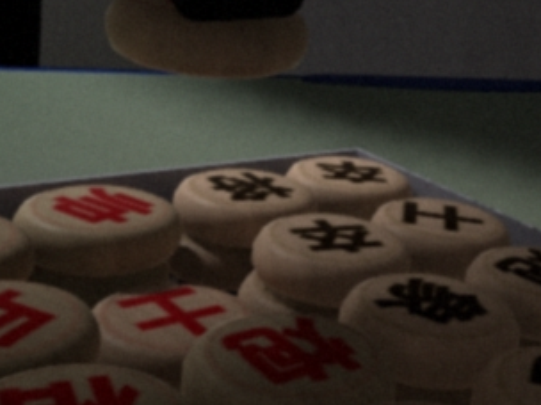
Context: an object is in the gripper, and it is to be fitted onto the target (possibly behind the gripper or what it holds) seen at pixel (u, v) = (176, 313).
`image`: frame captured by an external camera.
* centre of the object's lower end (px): (207, 59)
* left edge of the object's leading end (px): (110, 51)
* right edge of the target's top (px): (260, 316)
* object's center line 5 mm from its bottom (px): (210, 23)
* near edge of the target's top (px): (172, 354)
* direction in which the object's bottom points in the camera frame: [-0.14, 0.95, 0.27]
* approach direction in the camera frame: [-0.14, 0.96, 0.25]
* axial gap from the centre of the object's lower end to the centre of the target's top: 39.6 mm
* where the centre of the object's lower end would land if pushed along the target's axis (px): (185, 321)

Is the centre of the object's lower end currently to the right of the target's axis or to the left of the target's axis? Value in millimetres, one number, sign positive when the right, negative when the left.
1.4

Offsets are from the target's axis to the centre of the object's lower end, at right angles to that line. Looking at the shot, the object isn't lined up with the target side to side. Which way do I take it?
Left

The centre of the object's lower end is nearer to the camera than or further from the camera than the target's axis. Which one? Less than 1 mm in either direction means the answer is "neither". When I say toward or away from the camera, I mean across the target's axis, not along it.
nearer
